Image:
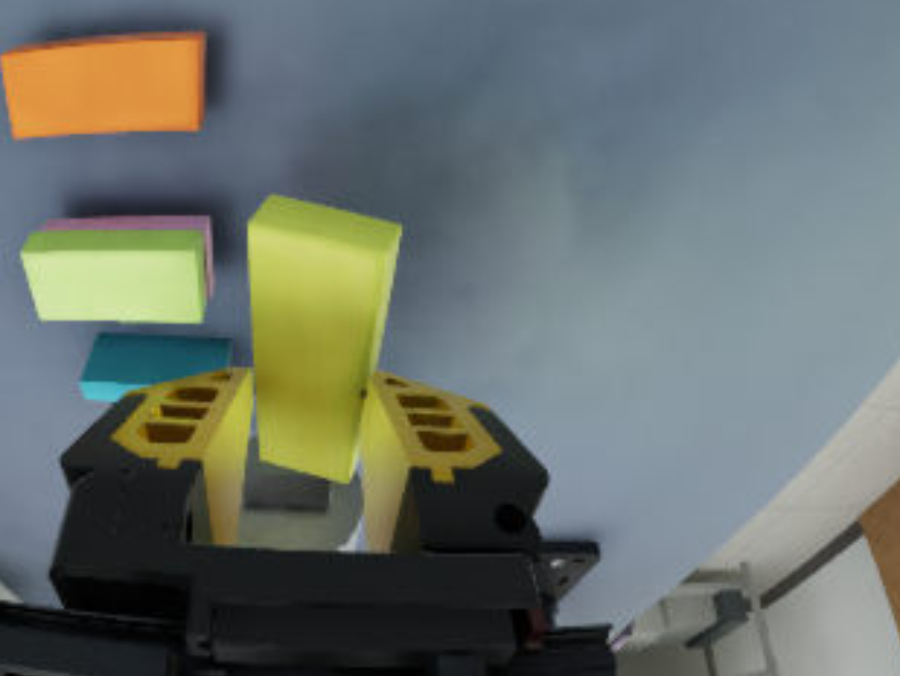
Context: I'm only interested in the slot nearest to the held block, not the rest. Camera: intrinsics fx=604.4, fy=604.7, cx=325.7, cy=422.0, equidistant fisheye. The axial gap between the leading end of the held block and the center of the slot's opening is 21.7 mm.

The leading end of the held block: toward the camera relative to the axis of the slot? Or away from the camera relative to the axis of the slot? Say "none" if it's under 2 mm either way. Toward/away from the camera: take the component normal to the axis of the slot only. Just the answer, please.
none
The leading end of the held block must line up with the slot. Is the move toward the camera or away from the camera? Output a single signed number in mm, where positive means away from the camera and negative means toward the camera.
0
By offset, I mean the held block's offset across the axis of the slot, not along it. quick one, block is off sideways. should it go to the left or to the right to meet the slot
to the left
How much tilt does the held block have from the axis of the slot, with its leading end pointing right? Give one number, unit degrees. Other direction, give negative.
1
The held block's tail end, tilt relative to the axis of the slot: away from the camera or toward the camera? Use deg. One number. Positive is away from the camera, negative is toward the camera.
-4
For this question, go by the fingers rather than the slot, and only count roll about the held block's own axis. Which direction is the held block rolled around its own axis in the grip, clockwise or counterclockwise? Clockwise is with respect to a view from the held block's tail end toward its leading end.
Clockwise
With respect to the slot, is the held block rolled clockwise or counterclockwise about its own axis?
Clockwise
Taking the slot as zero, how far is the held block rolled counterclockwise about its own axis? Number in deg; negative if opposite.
-16
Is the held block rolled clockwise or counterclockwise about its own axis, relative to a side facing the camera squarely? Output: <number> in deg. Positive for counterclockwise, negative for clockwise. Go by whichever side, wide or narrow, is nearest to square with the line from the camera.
-16
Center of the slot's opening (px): (284, 493)
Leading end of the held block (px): (309, 458)
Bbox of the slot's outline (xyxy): [235, 472, 331, 512]
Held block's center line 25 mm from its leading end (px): (312, 414)
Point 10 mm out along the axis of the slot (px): (284, 478)
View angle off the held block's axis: 31°
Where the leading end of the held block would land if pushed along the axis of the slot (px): (306, 494)
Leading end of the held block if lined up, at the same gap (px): (285, 458)
